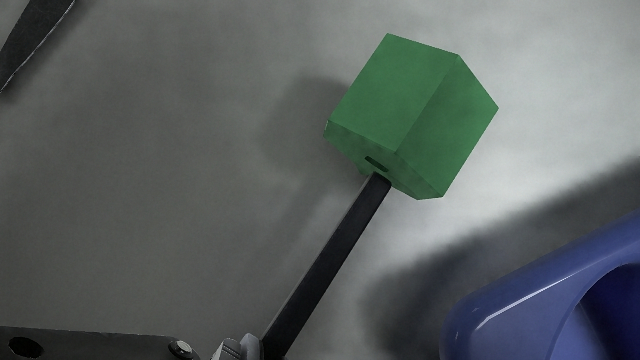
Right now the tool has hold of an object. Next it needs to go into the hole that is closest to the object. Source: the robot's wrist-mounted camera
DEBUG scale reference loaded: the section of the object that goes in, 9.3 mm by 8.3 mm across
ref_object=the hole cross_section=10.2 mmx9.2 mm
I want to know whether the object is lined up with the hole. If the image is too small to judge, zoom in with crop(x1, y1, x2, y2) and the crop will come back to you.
crop(320, 140, 430, 250)
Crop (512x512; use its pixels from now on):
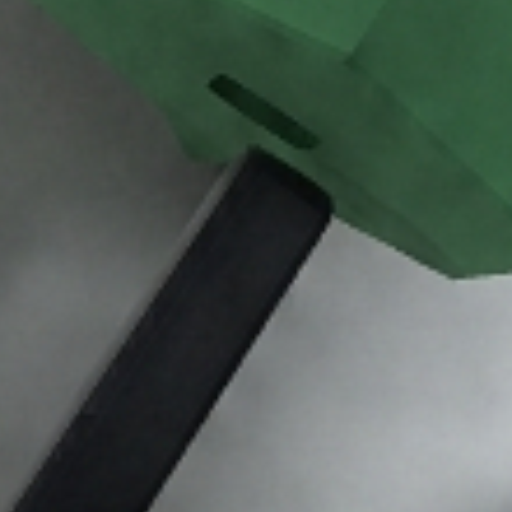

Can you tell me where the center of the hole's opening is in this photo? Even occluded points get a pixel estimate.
(263, 113)

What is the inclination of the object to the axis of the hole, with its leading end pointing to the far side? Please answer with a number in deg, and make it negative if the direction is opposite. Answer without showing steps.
-2

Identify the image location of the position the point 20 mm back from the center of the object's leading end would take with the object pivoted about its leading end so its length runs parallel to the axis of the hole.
(162, 369)

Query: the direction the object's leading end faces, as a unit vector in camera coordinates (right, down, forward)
[0.55, -0.83, 0.06]

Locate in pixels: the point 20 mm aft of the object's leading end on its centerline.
(162, 370)

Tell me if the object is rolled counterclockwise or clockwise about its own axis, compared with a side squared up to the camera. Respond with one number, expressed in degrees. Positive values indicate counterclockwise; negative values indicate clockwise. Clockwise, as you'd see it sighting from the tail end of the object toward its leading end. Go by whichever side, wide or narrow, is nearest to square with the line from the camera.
-13

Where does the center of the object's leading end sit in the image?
(294, 169)

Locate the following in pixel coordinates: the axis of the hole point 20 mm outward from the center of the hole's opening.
(130, 314)

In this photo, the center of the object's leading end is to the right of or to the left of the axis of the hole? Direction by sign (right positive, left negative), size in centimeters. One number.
0.46

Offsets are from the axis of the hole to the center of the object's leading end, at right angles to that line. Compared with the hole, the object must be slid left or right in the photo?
Left

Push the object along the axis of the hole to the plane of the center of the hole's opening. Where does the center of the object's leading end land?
(308, 147)

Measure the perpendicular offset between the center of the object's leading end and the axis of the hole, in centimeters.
0.49 cm
